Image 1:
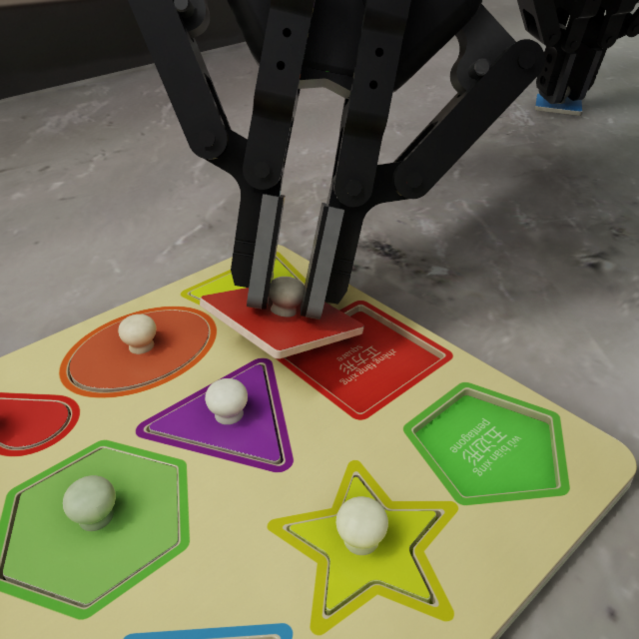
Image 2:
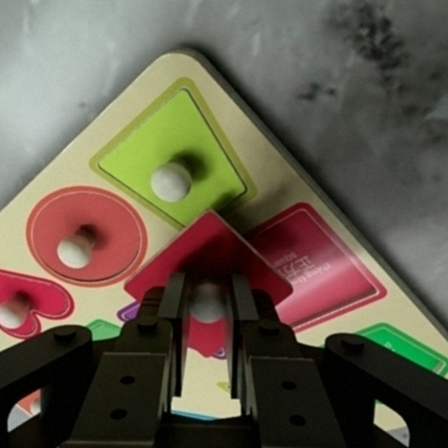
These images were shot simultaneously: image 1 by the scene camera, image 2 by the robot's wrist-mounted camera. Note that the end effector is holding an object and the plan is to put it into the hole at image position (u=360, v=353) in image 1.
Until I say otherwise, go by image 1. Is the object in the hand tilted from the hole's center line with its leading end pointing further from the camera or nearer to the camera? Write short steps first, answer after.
Leading end at x=281, y=319
10 mm back along its center line: x=286, y=293
If it were straight, that would be at x=280, y=296
The difference has a component of 3.3 px further from the camera
At about 1.65 px/mm, that's 3.3 / 1.65 = 2.0 mm
Its tail end leans asin(2.0 / 10) = 12° that way, so its leading end points nearer to the camera
Answer: nearer
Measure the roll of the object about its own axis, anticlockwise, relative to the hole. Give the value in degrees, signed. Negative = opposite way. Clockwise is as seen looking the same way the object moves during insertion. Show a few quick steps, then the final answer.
Across its leading end, its midline runs from x=244, y=295 to x=323, y=346
Matched to the hole, that would run from x=246, y=295 to x=321, y=346
So it's rolled about 2° anticlockwise
Answer: 2
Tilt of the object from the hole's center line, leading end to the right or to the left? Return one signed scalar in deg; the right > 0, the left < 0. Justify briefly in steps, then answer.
Leading end at x=281, y=319
10 mm back along its center line: x=286, y=293
If it were straight, that would be at x=280, y=296
The difference has a component of 6.1 px to the right
At about 2.89 px/mm, that's 6.1 / 2.89 = 2.1 mm
Its tail end leans asin(2.1 / 10) = 12° that way, so its leading end points to the left
Answer: -12
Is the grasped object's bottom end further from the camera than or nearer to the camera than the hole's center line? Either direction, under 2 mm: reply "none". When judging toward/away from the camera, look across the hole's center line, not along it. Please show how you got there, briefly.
Image 1: leading end at x=281, y=319, hole at x=360, y=353
Image 2: leading end at x=207, y=284, hole at x=291, y=277
Let g be the gap along the axis, d the offset away from image 1's camera, and s the offset to the right in image 1
s ≈ -27.9 mm
In image 1 it looks 11.0 mm out along the axis: 0.77 g + 0.64 d + 0.05 s = 11.0
In image 2 it looks 6.3 mm out along the axis: 0.68 g - 0.73 d - 0.01 s = 6.3
Solving: g = 12.9 mm, d = 3.8 mm
Answer: further
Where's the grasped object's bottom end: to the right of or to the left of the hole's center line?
left
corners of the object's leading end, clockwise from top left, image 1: x=197, y=304, x=286, y=287, x=364, y=333, x=276, y=360
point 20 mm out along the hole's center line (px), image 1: x=361, y=308
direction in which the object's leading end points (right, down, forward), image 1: [-0.19, 0.89, 0.42]
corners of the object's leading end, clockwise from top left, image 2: x=122, y=282, x=209, y=205, x=294, y=286, x=206, y=353
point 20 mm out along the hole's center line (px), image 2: x=287, y=319
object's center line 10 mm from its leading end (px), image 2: x=207, y=301
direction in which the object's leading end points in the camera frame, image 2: [0.03, -0.35, 0.94]
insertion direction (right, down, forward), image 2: [0.23, -0.52, 0.82]
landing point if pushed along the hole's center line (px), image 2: x=215, y=259
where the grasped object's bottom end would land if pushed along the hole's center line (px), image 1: x=283, y=347
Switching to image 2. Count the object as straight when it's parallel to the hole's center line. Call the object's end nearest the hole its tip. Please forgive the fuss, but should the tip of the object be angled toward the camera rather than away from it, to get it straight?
Yes
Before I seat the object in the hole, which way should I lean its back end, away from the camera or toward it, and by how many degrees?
Away from the camera, by 13 degrees.
